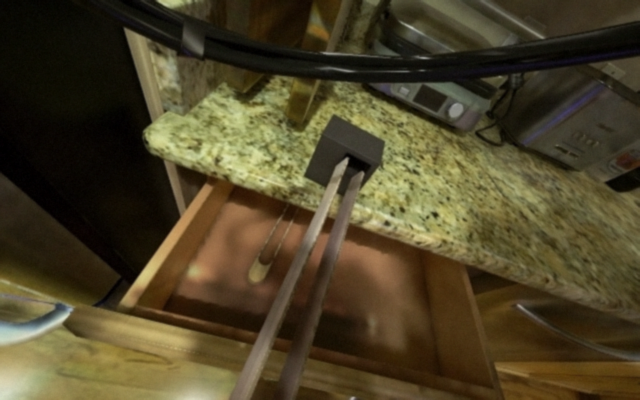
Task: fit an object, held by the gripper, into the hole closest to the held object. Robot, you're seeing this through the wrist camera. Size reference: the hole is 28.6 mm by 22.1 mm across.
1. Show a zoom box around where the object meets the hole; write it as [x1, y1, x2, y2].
[300, 160, 410, 270]
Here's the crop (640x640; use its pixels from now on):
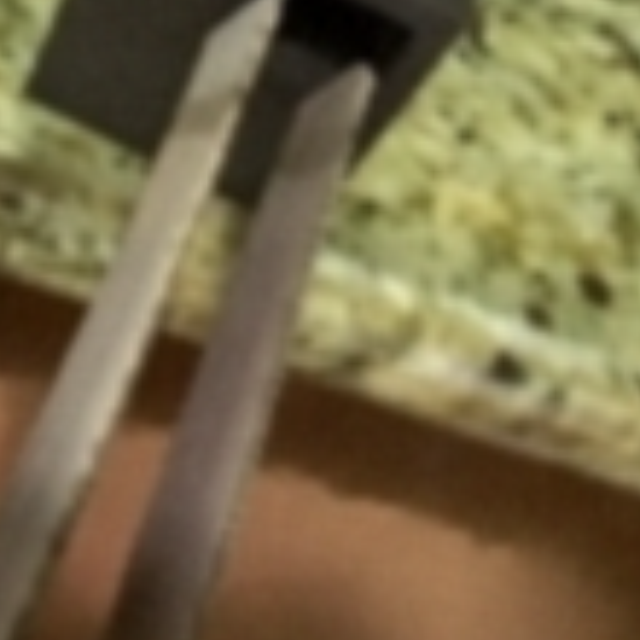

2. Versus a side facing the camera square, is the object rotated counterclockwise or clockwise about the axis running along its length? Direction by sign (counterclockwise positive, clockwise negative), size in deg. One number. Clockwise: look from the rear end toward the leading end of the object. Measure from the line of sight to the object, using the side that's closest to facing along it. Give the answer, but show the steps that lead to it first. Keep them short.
Across its leading end, its midline runs from (243, 4) to (341, 95)
Square to the camera, that would run from (228, 27) to (358, 74)
So it's rolled about 28° clockwise
Answer: -28

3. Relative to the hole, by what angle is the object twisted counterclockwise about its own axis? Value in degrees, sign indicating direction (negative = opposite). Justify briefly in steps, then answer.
Across its leading end, its midline runs from (243, 4) to (341, 95)
Matched to the hole, that would run from (232, 18) to (353, 82)
So it's rolled about 18° clockwise
Answer: -18

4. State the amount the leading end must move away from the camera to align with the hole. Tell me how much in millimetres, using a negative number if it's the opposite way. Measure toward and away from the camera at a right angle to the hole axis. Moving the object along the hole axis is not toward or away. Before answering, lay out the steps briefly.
Leading end at (293, 50), hole at (314, 38)
Gap along the axis ≈ 2.2 mm
Pushed straight in, it lands at (295, 43)
Its miss has a component of 10.8 px farther from the camera
Scale that way ≈ 4.52 px/mm
Offset = 10.8 / 4.52 = 2.4 mm
Answer: -2.4

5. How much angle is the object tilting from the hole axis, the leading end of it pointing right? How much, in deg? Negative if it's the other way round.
1

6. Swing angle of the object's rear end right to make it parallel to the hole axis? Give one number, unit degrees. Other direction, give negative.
1
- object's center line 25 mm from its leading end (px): (259, 140)
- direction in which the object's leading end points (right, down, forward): [0.32, -0.69, 0.65]
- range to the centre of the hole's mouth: 22.6 cm
